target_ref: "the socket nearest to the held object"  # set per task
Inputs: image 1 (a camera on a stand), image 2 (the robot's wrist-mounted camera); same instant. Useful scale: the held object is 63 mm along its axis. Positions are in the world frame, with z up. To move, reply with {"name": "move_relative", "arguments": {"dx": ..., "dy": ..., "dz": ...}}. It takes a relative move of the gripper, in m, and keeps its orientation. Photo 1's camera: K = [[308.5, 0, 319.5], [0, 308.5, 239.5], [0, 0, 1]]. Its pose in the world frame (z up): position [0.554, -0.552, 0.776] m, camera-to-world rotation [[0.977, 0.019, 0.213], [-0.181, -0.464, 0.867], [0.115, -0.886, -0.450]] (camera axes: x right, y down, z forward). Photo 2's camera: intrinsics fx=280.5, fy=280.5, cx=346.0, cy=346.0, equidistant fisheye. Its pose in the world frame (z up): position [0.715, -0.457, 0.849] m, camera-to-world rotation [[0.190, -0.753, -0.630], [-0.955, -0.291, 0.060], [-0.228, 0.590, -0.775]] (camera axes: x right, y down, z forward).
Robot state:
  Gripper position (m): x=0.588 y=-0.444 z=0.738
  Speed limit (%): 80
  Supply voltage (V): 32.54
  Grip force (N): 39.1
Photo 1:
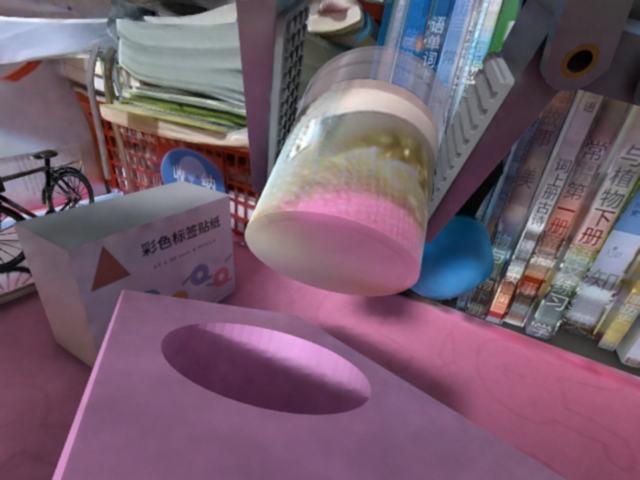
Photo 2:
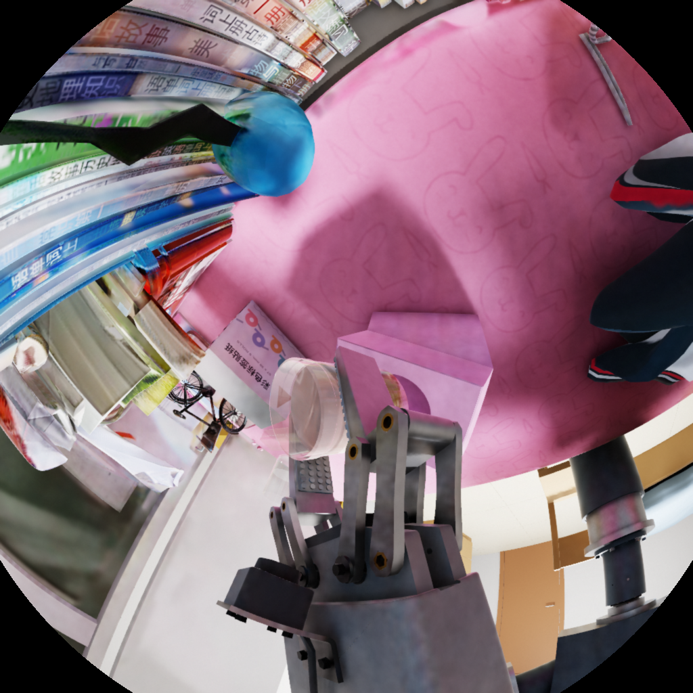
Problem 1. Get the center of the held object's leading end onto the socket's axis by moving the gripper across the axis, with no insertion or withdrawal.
{"name": "move_relative", "arguments": {"dx": -0.010, "dy": -0.003, "dz": 0.005}}
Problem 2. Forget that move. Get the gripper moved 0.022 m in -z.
{"name": "move_relative", "arguments": {"dx": 0.000, "dy": 0.000, "dz": -0.022}}
